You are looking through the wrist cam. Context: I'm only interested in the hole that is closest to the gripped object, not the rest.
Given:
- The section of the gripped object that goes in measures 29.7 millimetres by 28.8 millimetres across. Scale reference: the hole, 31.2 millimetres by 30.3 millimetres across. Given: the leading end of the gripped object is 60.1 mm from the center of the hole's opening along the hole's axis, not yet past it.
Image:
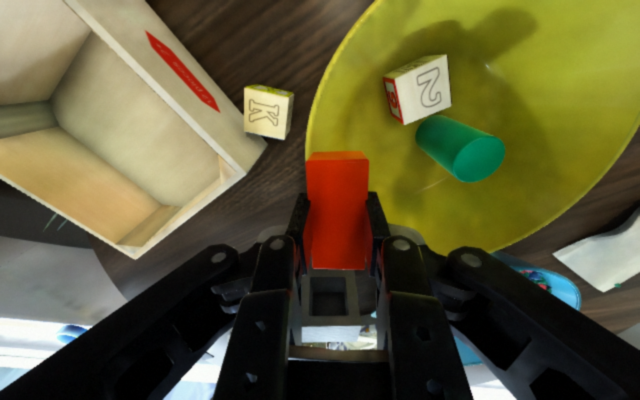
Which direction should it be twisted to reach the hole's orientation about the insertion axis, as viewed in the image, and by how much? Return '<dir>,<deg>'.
counterclockwise,4
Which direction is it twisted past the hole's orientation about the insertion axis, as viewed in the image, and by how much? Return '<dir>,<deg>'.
clockwise,4
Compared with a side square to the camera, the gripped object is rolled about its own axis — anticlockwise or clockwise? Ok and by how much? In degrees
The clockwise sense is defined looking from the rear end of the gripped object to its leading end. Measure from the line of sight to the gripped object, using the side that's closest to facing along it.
0°
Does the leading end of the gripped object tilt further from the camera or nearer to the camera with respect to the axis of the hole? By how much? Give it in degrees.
Nearer, 23°
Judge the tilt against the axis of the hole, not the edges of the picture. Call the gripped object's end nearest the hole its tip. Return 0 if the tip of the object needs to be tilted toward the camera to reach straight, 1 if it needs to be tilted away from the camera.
1
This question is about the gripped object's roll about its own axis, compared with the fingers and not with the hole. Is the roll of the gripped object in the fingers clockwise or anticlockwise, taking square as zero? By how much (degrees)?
Clockwise, 1°
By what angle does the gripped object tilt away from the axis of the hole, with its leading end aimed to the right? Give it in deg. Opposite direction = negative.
0
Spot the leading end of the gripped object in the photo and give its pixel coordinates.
(338, 254)
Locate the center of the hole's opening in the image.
(328, 295)
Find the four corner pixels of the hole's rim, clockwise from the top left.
(310, 277), (345, 276), (348, 315), (308, 316)
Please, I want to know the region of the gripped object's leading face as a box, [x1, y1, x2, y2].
[312, 241, 365, 271]
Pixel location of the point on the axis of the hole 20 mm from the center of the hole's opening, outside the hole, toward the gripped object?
(327, 283)
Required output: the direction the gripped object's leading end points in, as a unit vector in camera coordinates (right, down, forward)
[0.04, 0.93, 0.35]
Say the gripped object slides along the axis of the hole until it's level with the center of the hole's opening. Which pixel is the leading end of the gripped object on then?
(337, 295)
